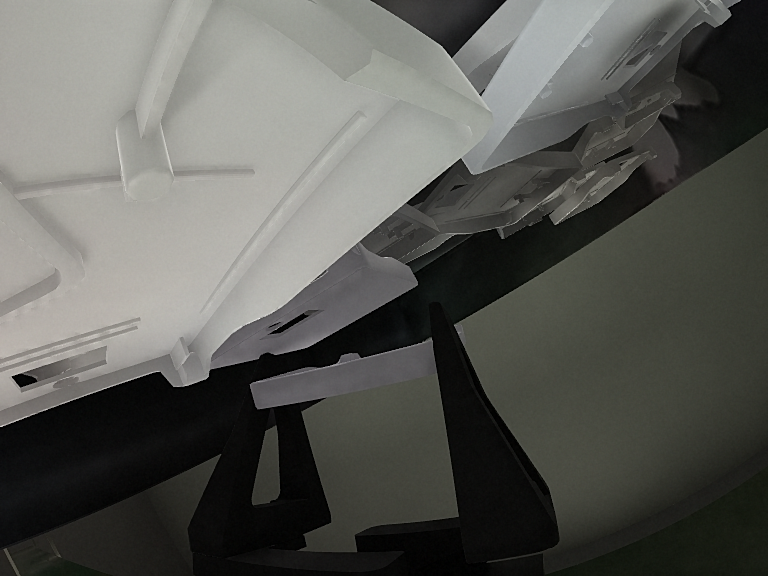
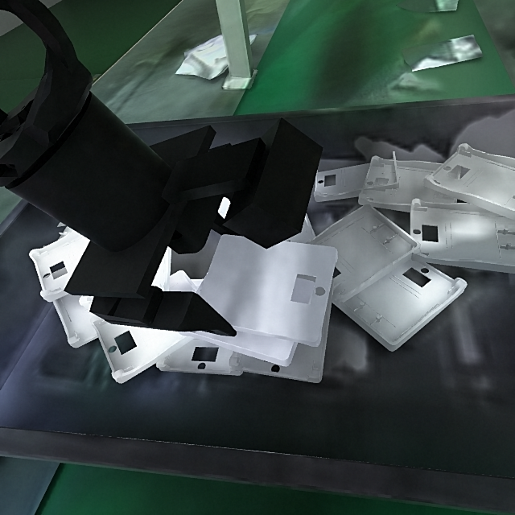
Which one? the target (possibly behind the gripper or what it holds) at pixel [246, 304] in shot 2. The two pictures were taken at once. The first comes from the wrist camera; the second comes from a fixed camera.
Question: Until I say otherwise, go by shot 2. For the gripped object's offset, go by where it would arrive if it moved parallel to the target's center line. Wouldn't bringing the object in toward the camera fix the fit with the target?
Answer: No
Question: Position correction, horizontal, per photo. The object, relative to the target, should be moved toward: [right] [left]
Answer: Left
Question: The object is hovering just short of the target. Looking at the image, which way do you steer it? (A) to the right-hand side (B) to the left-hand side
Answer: B
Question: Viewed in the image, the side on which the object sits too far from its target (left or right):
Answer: Right
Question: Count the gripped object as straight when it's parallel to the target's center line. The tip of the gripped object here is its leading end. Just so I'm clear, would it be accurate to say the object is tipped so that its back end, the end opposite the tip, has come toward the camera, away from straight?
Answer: Yes
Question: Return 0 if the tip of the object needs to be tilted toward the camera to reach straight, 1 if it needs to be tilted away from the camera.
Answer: 0
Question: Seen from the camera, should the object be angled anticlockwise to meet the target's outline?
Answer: No
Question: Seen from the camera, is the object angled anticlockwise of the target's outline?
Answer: Yes
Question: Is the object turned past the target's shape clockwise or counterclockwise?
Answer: counterclockwise
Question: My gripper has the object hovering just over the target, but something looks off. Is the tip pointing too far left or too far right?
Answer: Too far right.
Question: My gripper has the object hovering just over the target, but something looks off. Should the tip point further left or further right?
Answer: Further left.
